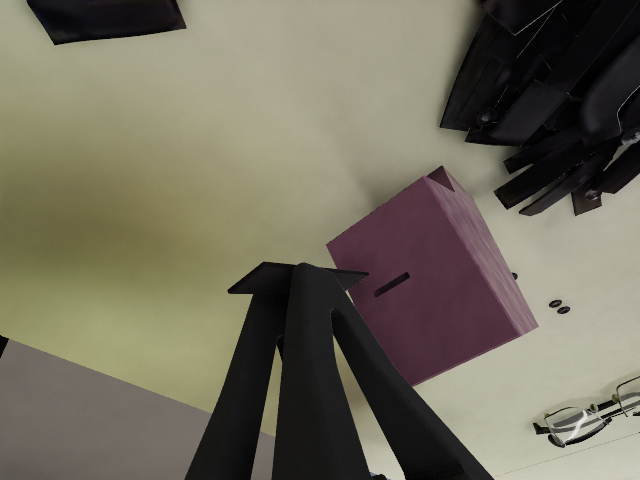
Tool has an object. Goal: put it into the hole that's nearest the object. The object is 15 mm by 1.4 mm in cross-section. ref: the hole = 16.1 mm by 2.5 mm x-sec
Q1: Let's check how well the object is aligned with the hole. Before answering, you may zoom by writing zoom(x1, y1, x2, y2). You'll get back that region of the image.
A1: zoom(220, 190, 440, 410)
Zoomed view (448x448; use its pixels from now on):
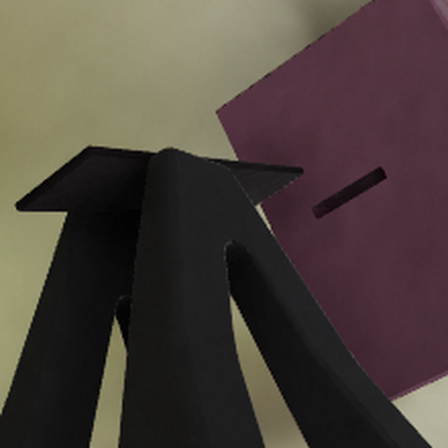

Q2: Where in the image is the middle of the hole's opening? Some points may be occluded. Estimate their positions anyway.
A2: x=348, y=193

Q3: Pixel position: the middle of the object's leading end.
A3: x=272, y=191

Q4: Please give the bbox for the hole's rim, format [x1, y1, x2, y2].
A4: [312, 167, 386, 217]

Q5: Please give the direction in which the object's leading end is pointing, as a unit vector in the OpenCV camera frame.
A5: [0.55, 0.11, 0.83]

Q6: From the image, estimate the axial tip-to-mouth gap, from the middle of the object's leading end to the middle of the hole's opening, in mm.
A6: 8.6

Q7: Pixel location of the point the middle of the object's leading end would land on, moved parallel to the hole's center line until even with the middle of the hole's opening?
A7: x=294, y=191

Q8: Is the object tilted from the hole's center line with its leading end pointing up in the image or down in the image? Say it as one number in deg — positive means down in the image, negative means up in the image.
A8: 1.4

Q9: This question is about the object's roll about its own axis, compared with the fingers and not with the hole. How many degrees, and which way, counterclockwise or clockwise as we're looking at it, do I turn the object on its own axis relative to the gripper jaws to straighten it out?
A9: 6.2 degrees clockwise

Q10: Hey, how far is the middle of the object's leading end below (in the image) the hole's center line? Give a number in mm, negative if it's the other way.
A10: -0.4

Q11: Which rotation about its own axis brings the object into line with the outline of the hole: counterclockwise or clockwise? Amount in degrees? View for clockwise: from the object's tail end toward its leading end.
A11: 1.7° clockwise

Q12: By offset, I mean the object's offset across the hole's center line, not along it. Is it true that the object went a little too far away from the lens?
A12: Yes

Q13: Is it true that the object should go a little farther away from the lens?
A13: No
